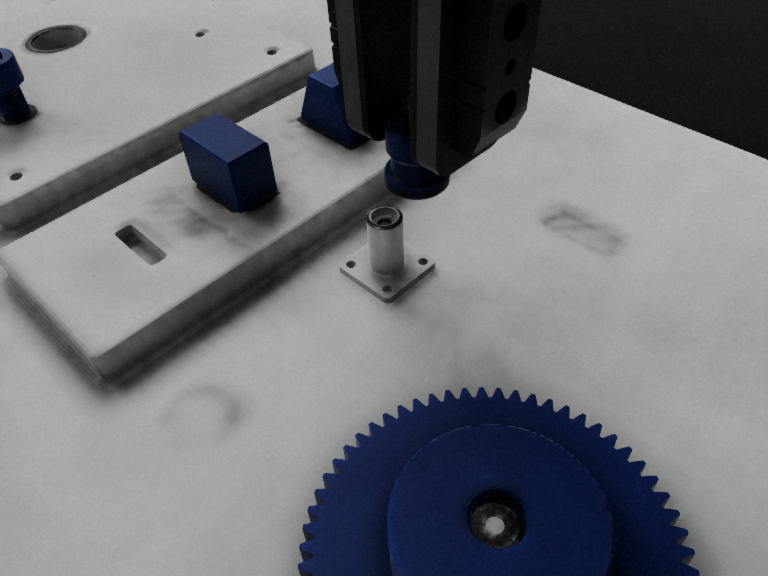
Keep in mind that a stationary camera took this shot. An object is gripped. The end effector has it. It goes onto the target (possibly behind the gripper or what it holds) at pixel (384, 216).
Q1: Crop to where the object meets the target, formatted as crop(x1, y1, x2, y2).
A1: crop(320, 90, 490, 260)
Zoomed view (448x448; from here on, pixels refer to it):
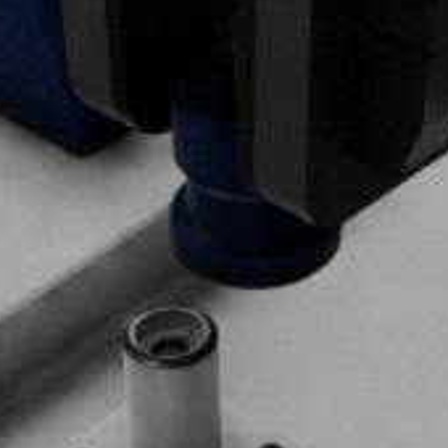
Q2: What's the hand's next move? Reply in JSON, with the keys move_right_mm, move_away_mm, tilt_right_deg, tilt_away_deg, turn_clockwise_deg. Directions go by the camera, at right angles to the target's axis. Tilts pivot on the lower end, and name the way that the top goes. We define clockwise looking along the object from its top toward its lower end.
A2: {"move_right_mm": -7.6, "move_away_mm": -2.1, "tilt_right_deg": -1, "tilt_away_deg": 0, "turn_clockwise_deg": 0}
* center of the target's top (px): [169, 332]
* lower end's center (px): [255, 238]
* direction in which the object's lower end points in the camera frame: [0.03, 0.69, 0.72]
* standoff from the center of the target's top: 8.1 mm
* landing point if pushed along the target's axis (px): [256, 313]
